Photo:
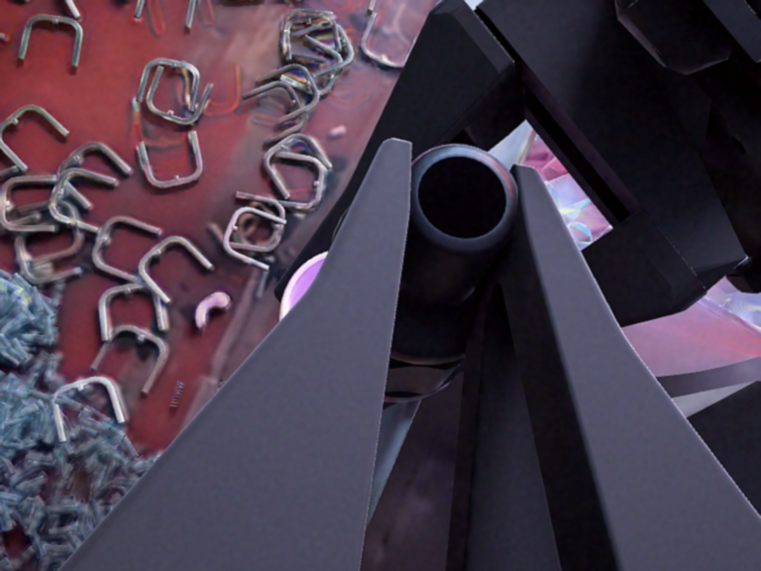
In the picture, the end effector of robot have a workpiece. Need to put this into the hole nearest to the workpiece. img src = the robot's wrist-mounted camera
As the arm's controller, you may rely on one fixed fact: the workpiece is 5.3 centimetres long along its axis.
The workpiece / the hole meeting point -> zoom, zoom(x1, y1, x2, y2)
zoom(220, 161, 630, 571)
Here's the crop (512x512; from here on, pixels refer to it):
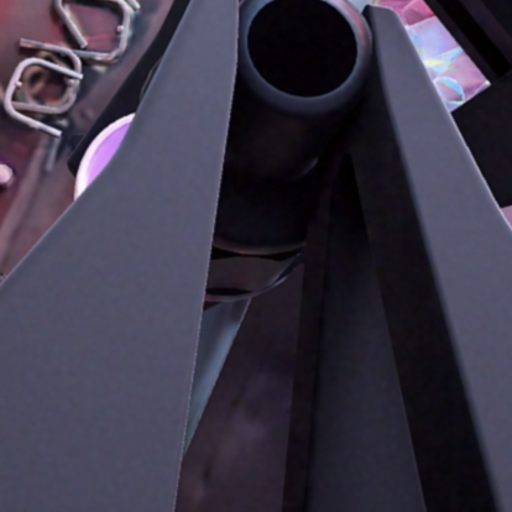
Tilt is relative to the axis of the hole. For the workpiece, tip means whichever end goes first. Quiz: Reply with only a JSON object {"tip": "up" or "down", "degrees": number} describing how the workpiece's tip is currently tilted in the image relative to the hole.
{"tip": "down", "degrees": 6.4}
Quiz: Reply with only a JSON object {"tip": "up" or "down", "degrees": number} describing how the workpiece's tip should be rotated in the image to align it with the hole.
{"tip": "up", "degrees": 6.4}
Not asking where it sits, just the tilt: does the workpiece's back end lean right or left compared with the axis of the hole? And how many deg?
right, 0.6°
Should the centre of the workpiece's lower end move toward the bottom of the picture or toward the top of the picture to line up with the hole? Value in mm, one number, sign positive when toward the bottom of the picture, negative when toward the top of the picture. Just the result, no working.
-7
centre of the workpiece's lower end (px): x=217, y=205
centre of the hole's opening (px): x=166, y=195
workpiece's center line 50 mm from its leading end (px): x=296, y=57
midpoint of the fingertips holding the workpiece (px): x=287, y=28
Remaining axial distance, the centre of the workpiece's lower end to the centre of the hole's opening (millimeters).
Can't tell exactly from nearly end-on: roughly 21 to 40 mm. A side view would settle it.
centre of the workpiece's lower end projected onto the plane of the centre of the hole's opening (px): x=189, y=240
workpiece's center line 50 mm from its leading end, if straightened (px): x=292, y=112
